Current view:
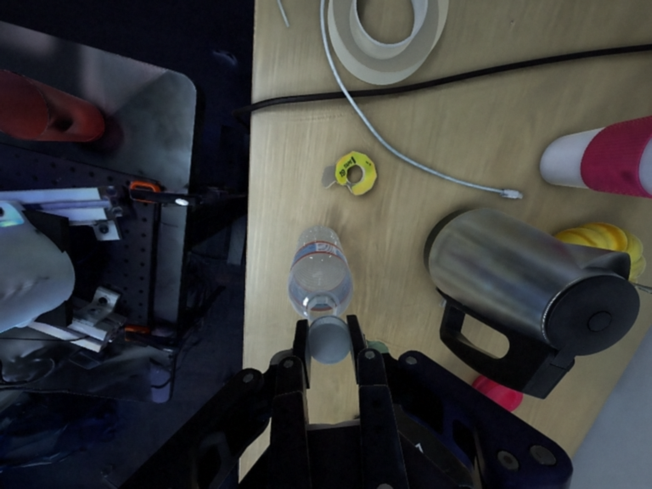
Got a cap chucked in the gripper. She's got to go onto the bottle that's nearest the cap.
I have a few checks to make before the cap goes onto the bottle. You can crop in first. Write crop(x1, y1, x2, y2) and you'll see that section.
crop(280, 260, 380, 360)
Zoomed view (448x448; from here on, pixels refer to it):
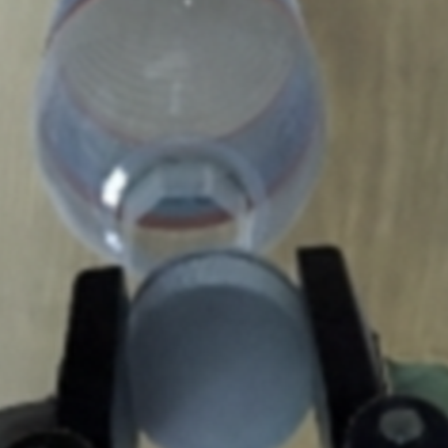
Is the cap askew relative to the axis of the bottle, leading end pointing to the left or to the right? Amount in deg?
1° right
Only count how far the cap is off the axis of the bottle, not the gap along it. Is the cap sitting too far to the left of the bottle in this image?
No
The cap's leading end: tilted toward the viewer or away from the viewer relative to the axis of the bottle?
Away
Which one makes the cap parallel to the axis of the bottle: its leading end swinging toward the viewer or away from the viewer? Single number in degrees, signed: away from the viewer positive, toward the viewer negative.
-13
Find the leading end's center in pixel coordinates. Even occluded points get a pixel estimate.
[217, 338]
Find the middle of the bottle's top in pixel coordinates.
[186, 245]
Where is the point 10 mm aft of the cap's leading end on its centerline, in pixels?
[219, 369]
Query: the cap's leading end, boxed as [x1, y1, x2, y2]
[122, 244, 313, 430]
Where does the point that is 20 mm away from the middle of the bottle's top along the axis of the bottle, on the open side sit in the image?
[189, 318]
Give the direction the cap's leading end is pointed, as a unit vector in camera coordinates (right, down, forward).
[-0.01, -0.07, 1.00]
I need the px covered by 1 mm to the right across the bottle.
5.8
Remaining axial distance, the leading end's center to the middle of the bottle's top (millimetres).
26.0 mm
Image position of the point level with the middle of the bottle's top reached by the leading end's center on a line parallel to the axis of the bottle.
[209, 240]
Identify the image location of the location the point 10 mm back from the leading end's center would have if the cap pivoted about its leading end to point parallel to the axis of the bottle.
[221, 383]
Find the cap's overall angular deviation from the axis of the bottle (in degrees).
13
